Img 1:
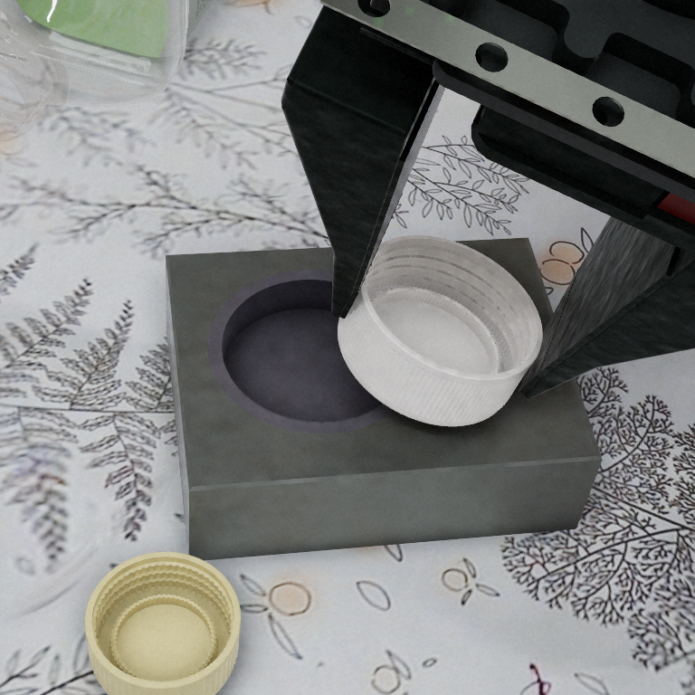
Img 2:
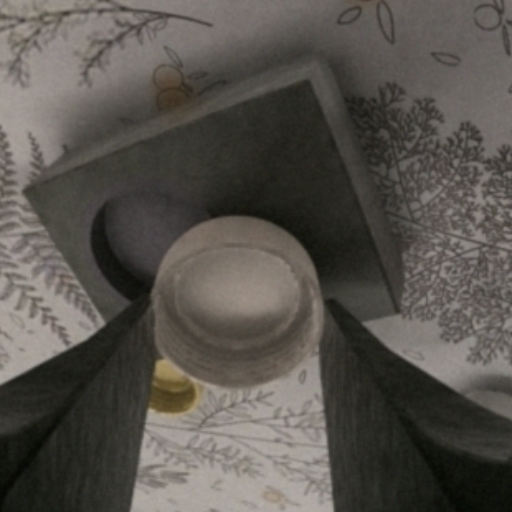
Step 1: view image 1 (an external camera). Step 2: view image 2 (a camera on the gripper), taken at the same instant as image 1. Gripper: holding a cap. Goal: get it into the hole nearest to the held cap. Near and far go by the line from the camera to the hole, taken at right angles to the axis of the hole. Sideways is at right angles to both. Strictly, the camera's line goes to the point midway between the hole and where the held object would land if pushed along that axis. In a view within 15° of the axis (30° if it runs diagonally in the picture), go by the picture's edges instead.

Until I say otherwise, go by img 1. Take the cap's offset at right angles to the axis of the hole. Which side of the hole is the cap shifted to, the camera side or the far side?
The camera side, 4.4 mm.

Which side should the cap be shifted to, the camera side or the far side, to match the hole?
The far side, 4.4 mm.

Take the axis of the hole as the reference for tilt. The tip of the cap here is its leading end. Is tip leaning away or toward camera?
toward

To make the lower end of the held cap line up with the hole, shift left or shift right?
left

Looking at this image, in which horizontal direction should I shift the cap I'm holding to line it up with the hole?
To the left.

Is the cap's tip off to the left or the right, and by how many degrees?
The left, 14°

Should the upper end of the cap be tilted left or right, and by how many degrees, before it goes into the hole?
Left, 14 degrees
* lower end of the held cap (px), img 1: [423, 356]
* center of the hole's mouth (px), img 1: [315, 347]
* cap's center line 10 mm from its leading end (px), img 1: [440, 325]
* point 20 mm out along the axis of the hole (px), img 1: [322, 285]
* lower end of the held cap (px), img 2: [237, 286]
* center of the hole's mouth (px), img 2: [159, 255]
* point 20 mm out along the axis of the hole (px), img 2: [131, 300]
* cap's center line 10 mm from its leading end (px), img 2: [236, 307]
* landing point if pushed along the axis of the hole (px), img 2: [244, 270]
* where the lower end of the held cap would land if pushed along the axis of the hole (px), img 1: [418, 379]

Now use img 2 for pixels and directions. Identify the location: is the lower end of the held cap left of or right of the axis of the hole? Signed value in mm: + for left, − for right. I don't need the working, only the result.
-21.7
